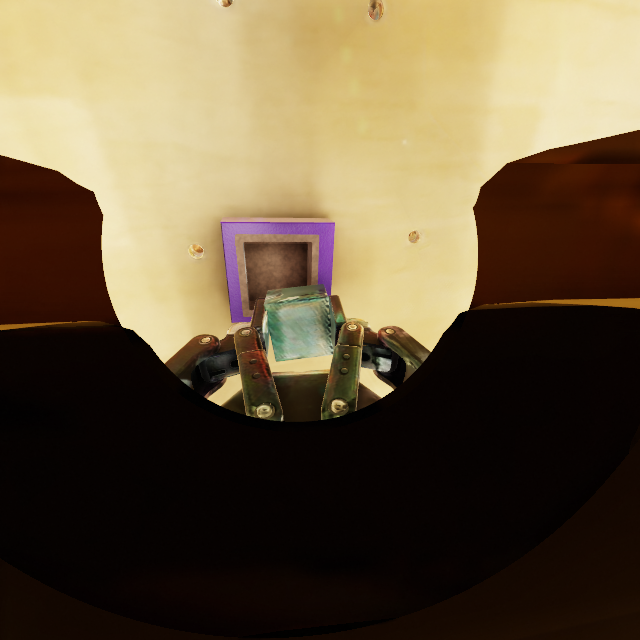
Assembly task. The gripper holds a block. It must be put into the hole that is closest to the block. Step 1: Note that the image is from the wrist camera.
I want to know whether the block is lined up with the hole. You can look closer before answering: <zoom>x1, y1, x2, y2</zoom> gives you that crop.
<zoom>210, 230, 410, 430</zoom>
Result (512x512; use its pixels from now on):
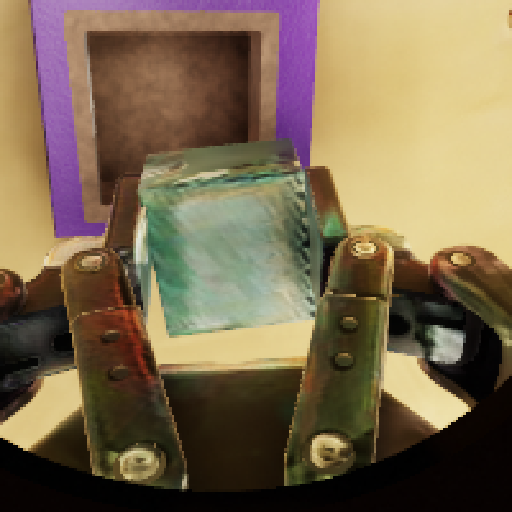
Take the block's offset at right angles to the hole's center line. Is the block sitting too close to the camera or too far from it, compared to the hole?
Too far
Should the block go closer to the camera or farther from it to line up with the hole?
Closer
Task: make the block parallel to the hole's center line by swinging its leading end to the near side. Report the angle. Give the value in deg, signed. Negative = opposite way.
+4
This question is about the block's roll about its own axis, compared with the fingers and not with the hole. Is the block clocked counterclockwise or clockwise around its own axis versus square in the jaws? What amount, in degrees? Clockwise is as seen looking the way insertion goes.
Counterclockwise, 6°
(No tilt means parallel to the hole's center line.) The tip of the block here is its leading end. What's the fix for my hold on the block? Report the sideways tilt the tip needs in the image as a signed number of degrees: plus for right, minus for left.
-7°
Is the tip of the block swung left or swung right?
It's swung right.
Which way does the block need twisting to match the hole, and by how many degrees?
Clockwise, 8°
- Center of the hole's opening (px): (177, 120)
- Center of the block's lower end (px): (229, 214)
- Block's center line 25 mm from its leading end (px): (230, 255)
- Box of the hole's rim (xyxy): [83, 29, 262, 206]
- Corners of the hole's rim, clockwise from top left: (83, 30), (262, 29), (258, 197), (97, 206)
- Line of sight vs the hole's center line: 19°
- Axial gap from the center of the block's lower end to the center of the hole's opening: 6.6 mm
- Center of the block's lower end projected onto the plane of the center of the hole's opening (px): (225, 204)
